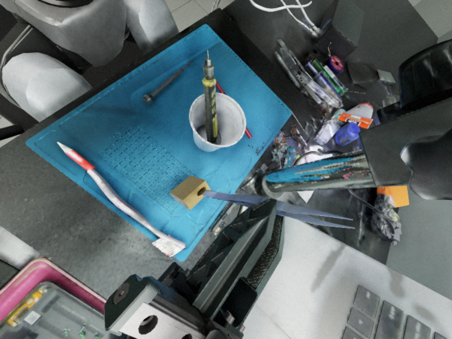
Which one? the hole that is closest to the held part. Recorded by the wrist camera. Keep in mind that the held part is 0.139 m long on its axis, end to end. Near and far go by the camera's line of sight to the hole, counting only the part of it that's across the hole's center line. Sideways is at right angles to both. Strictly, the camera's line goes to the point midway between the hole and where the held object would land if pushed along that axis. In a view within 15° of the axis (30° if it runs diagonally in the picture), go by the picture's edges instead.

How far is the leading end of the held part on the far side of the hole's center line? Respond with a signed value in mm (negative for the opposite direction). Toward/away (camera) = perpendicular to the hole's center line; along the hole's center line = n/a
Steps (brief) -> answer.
Leading end at (204, 192), hole at (201, 191)
Gap along the axis ≈ 9.4 mm
Pushed straight in, it lands at (199, 190)
Its miss has a component of 1.9 px toward the camera
Scale that way ≈ 0.69 px/mm
Offset = 1.9 / 0.69 = 2.8 mm
Answer: -2.8
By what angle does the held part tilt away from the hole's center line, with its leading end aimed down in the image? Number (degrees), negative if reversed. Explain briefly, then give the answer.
Leading end at (204, 192)
50 mm back along its center line: (234, 199)
If it were straight, that would be at (233, 205)
The difference has a component of 6.1 px up in the image
At about 1.09 px/mm, that's 6.1 / 1.09 = 5.6 mm
Its rear end leans asin(5.6 / 50) = 6° that way, so its leading end points down in the image
Answer: 6
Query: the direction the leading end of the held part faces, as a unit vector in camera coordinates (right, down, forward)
[-0.67, -0.02, 0.74]
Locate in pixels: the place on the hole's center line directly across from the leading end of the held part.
(205, 193)
